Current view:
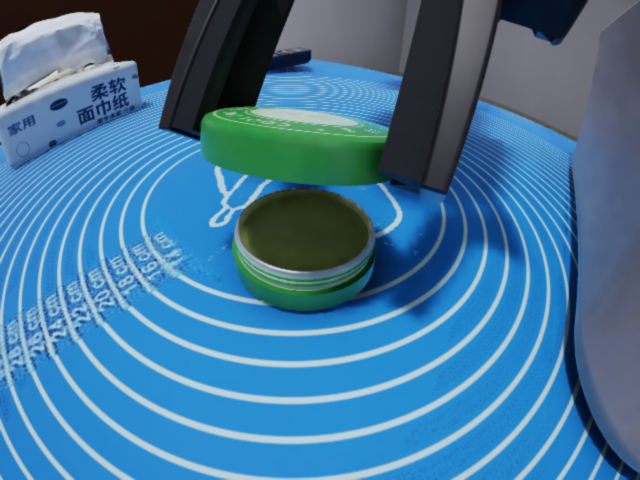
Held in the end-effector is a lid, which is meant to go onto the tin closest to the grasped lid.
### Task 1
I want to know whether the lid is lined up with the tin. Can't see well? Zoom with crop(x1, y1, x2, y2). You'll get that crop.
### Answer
crop(120, 70, 470, 420)
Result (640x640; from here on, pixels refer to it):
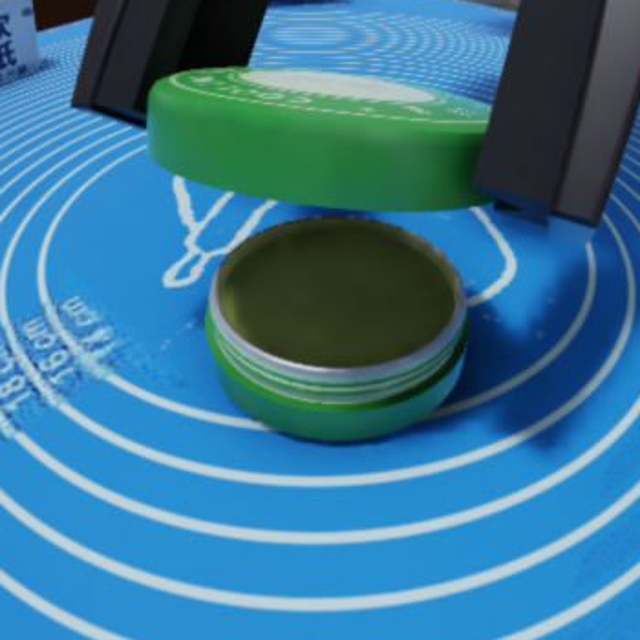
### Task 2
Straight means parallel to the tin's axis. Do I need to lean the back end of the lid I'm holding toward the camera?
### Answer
Yes.
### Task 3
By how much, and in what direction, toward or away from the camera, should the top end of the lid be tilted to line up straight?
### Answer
11.1° toward the camera
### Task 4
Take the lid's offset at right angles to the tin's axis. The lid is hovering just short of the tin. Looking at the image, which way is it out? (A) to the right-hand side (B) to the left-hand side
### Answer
B
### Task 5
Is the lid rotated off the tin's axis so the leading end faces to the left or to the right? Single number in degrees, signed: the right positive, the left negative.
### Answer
-5.2
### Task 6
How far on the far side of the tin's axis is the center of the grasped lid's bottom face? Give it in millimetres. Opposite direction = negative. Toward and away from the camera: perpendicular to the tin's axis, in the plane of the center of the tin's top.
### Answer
-4.3
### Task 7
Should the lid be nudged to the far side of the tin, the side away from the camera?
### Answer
Yes
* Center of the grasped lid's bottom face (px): (329, 151)
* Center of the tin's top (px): (338, 279)
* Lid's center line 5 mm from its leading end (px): (334, 114)
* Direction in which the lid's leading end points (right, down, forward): [-0.13, 0.87, 0.48]
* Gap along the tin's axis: 24.0 mm
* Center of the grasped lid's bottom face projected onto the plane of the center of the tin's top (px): (327, 296)
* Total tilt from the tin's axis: 12.2°
